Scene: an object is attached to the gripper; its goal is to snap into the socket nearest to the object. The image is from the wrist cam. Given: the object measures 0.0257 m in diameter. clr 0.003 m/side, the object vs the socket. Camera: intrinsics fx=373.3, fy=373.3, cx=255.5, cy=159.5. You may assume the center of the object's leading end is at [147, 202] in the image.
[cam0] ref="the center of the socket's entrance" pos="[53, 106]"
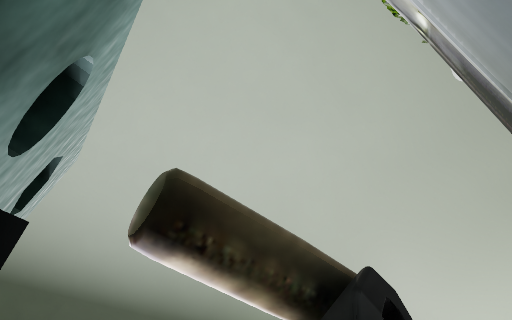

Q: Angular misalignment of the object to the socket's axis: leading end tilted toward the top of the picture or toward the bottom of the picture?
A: down
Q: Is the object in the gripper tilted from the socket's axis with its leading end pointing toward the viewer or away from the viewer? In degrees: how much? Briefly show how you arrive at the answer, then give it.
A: If it were straight, the object would be seen about 95° from end-on
It's seen about 101° from end-on
Its back end leans 101 - 95 = 6° away from the viewer, so its leading end points toward the viewer
Answer: 6° toward
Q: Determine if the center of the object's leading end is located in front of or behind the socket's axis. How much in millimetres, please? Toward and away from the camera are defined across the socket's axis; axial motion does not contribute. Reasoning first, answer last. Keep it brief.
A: Leading end at [147, 202], socket at [53, 106]
Gap along the axis ≈ 33.5 mm
Pushed straight in, it lands at [36, 131]
Its miss has a component of 2.2 px away from the viewer
Scale that way ≈ 0.96 px/mm
Offset = 2.2 / 0.96 = 2.3 mm
Answer: 2.3 mm behind
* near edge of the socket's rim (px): [40, 93]
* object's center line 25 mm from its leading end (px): [220, 241]
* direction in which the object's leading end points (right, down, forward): [-0.78, -0.51, -0.36]
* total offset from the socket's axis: 8.0 mm
